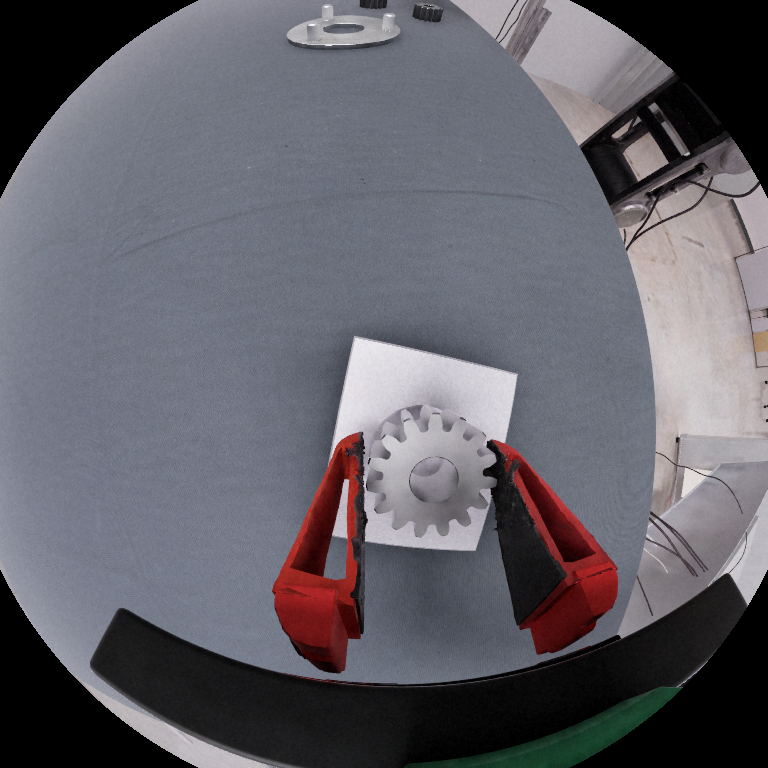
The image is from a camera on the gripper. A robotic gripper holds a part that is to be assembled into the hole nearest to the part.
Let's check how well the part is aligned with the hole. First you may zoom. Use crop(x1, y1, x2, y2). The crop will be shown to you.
crop(310, 350, 500, 540)
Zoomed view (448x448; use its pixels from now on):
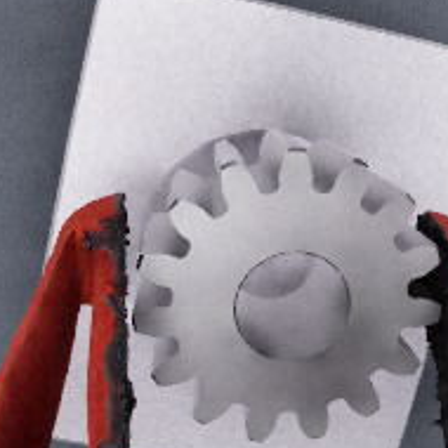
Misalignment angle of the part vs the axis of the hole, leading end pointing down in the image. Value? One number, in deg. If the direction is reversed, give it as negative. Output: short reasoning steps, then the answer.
Leading end at (271, 255)
20 mm back along its center line: (287, 294)
If it were straight, that would be at (303, 286)
The difference has a component of 7.2 px down in the image
At about 6.84 px/mm, that's 7.2 / 6.84 = 1.1 mm
Its back end leans asin(1.1 / 20) = 3° that way, so its leading end points up in the image
Final answer: -3
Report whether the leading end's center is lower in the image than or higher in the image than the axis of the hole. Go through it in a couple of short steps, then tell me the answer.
Leading end at (271, 255), hole at (257, 248)
Gap along the axis ≈ 16.1 mm
Pushed straight in, it lands at (252, 237)
Its miss has a component of 11.2 px up in the image
Scale that way ≈ 5.13 px/mm
Offset = 11.2 / 5.13 = 2.2 mm
Final answer: higher
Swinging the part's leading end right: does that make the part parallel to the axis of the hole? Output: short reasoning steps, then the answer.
Leading end at (271, 255)
20 mm back along its center line: (287, 294)
If it were straight, that would be at (303, 286)
The difference has a component of 15.6 px left
At about 6.94 px/mm, that's 15.6 / 6.94 = 2.2 mm
Its back end leans asin(2.2 / 20) = 6° that way, so its leading end points right
Final answer: no
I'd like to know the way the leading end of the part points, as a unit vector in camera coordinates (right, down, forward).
[0.02, -0.02, 1.00]
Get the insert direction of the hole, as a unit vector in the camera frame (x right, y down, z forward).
[-0.09, 0.03, 1.00]
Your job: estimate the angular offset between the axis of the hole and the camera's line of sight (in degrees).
17°
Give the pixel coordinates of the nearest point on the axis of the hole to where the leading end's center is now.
(276, 268)
